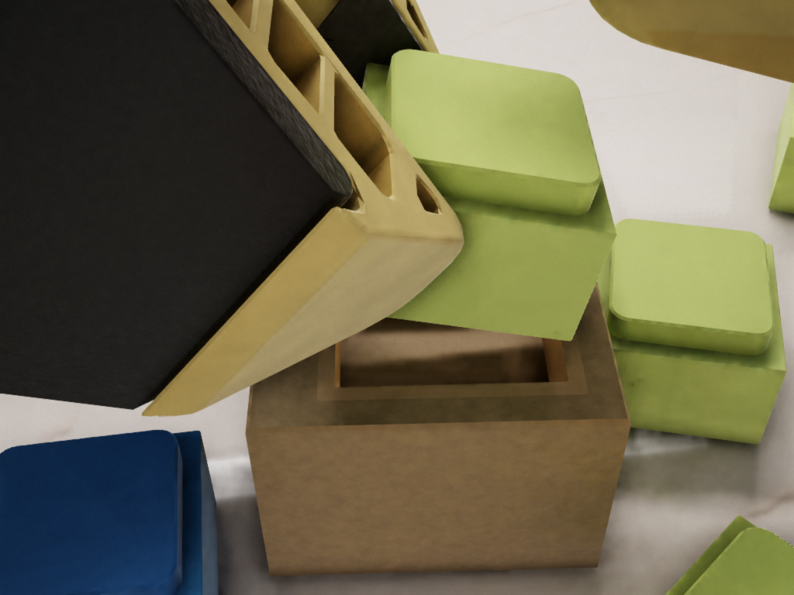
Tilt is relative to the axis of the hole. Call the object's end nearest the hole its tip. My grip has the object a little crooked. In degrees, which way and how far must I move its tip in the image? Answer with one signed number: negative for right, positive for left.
-11°

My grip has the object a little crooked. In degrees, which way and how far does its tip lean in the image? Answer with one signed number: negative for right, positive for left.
11°

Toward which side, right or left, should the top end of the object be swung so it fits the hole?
left

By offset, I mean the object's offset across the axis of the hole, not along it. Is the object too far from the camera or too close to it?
Too far from the camera, by 2 mm.

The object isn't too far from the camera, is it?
Yes, it is.

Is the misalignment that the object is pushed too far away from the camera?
Yes

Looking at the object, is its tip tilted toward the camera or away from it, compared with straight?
toward

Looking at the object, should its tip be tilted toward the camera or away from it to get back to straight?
away

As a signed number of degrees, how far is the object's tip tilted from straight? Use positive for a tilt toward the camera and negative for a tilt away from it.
+2°

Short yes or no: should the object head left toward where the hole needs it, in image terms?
Yes

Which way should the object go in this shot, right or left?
It should go left.

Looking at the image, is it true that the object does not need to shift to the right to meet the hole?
Yes
